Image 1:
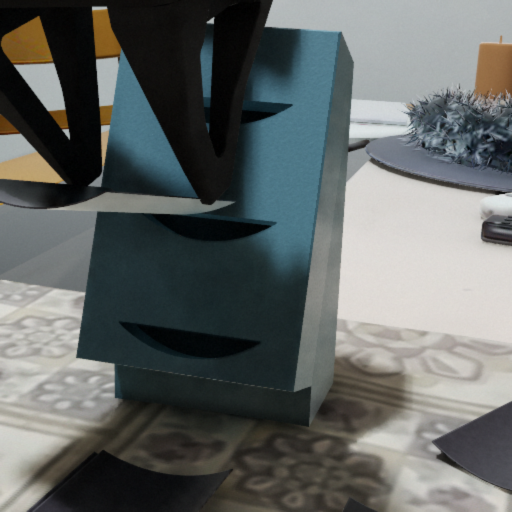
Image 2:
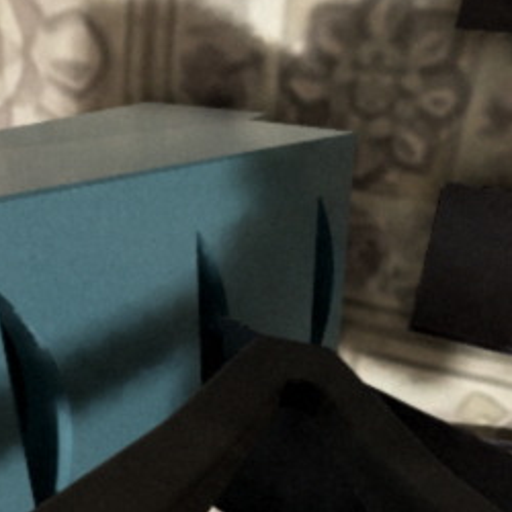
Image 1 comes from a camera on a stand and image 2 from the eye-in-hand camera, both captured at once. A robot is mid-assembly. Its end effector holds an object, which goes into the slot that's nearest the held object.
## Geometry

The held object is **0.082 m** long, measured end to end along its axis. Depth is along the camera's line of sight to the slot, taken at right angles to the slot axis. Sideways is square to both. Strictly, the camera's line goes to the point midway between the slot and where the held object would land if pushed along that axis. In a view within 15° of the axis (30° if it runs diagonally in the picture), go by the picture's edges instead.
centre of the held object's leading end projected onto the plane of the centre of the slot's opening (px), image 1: [175, 206]
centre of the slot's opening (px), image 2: [215, 341]
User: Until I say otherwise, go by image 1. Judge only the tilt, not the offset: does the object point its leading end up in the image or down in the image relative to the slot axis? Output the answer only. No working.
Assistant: up
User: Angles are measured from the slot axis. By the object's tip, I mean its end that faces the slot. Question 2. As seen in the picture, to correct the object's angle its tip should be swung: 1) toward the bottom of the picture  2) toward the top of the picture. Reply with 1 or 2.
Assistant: 1
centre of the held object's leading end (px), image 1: [170, 203]
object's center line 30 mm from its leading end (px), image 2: [334, 473]
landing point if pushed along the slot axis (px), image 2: [196, 395]
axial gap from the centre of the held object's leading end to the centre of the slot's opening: 5.6 mm
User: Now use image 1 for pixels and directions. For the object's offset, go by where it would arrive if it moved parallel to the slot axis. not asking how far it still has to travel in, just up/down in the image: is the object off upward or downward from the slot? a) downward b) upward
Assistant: b
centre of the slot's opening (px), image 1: [202, 227]
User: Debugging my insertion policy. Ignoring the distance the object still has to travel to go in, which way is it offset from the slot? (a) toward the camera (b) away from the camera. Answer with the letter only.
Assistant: b
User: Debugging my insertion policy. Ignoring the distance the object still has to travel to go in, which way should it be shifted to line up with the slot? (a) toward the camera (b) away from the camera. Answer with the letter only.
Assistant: a
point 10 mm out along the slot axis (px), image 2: [248, 355]
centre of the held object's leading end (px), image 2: [214, 405]
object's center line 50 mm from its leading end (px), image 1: [91, 199]
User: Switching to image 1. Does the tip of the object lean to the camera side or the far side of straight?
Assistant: It leans to the camera side, by 7°.
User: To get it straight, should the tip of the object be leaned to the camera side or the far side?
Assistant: Lean it 7° to the far side.
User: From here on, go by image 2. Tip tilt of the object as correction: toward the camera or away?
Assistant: As correction, the tip should be tilted 12° away from the camera.
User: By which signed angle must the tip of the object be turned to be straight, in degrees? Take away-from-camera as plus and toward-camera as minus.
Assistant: +12°
